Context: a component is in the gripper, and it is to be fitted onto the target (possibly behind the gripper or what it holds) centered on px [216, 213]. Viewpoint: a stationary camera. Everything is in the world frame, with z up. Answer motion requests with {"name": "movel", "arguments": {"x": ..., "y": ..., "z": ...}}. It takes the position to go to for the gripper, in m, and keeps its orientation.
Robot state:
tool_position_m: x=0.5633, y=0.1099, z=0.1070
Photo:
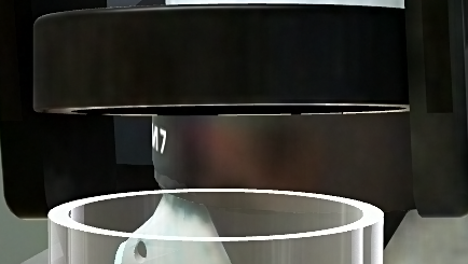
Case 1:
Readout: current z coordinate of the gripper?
0.1070 m

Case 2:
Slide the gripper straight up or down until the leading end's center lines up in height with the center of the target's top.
{"name": "movel", "arguments": {"x": 0.5633, "y": 0.1099, "z": 0.0952}}
